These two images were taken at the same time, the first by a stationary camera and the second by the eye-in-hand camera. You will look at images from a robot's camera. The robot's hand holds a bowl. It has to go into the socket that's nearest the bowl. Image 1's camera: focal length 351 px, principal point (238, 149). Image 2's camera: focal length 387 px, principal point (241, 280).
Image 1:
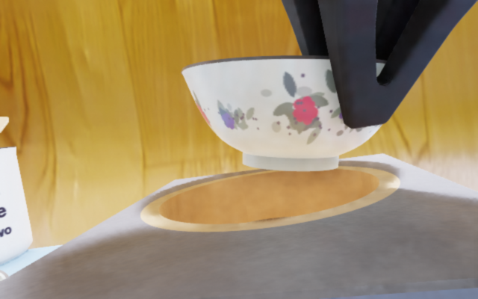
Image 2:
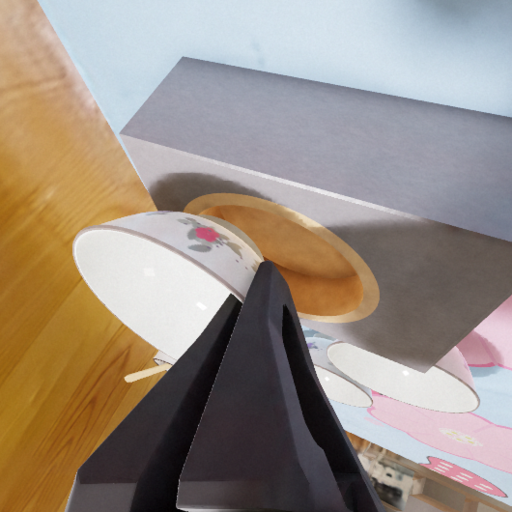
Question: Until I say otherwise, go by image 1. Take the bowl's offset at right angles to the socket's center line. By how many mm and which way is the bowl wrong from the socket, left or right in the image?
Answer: 10.5 mm right
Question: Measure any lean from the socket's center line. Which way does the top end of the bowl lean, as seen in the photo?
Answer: Right
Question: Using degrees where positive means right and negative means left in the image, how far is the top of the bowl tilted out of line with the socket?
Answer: 9°
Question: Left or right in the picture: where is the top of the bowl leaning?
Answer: Right
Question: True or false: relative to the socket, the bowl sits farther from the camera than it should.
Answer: True
